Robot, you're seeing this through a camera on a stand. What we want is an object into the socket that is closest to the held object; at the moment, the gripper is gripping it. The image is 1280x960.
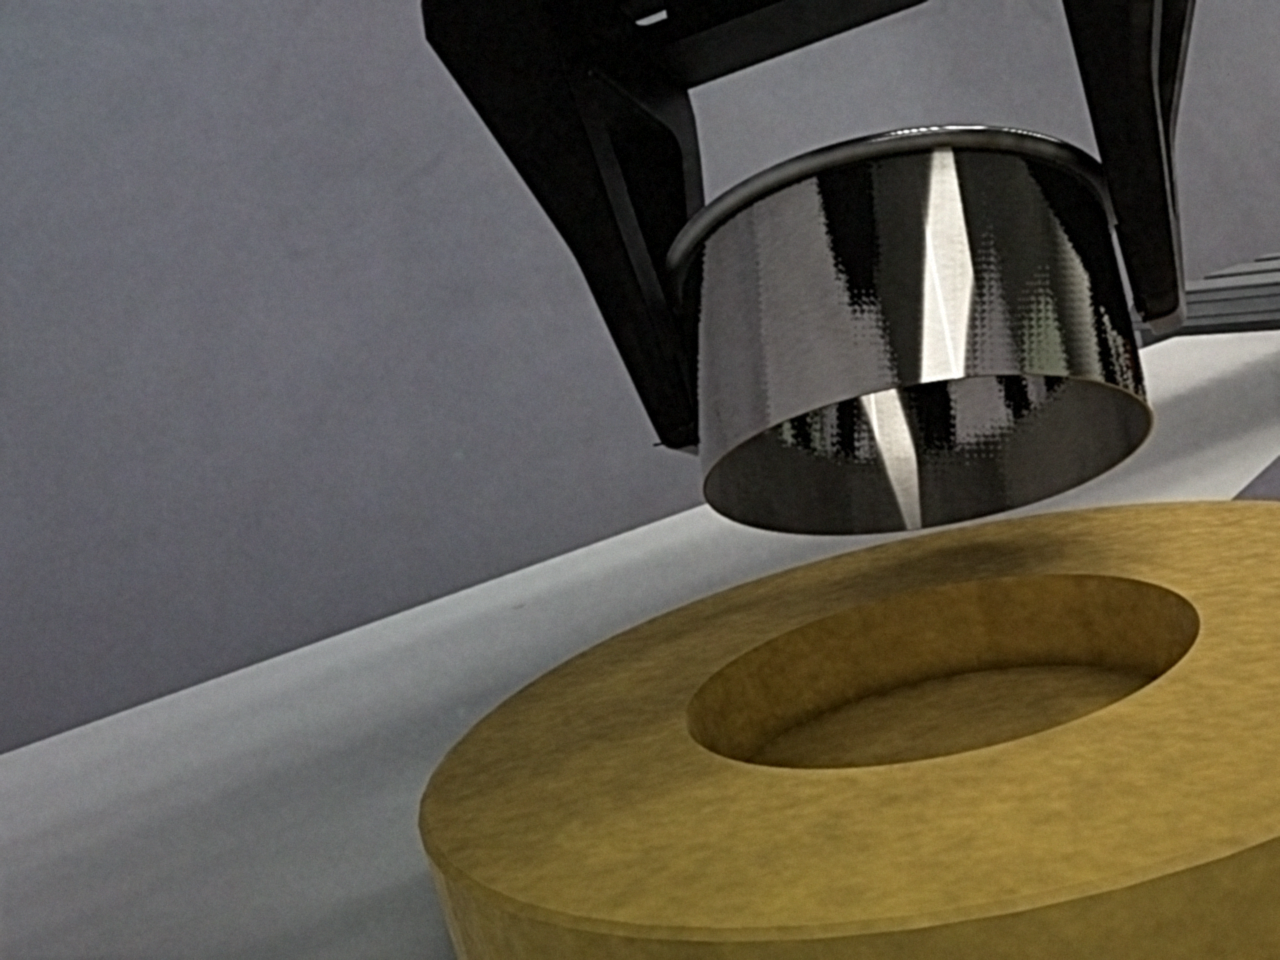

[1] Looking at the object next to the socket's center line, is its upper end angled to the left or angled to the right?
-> right

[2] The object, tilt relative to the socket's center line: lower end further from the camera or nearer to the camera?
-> nearer

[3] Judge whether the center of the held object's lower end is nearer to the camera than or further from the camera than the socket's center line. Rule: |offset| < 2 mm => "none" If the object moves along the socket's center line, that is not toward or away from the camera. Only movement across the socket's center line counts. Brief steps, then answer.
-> Lower end at (924, 465), socket at (932, 659)
Gap along the axis ≈ 19.3 mm
Pushed straight in, it lands at (952, 589)
Its miss has a component of 64.4 px further from the camera
Scale that way ≈ 2.13 px/mm
Offset = 64.4 / 2.13 = 30.2 mm
=> further

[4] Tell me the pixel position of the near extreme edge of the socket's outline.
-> (950, 755)

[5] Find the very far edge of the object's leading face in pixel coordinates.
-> (929, 528)

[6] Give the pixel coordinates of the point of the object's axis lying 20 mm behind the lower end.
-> (902, 342)

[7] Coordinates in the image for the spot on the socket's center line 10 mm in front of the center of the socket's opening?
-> (915, 587)

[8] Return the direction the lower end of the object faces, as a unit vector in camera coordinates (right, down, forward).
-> [0.10, 0.94, -0.34]

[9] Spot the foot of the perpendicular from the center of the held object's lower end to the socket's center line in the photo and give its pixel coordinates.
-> (898, 518)
